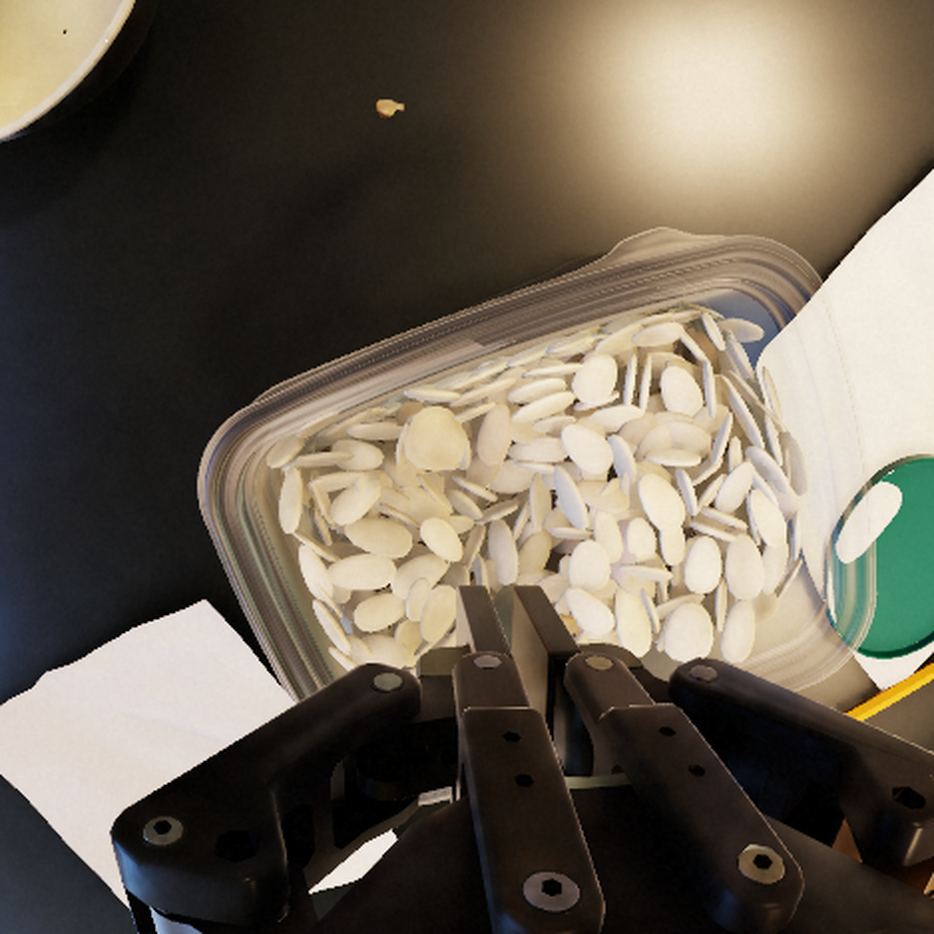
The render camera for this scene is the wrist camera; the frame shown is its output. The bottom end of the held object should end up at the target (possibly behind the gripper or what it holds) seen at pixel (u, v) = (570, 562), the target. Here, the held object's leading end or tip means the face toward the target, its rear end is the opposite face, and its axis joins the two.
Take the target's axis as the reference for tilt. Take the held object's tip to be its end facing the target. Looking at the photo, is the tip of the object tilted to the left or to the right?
To the left.

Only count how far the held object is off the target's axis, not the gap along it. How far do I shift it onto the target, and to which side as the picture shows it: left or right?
20.3 mm to the right
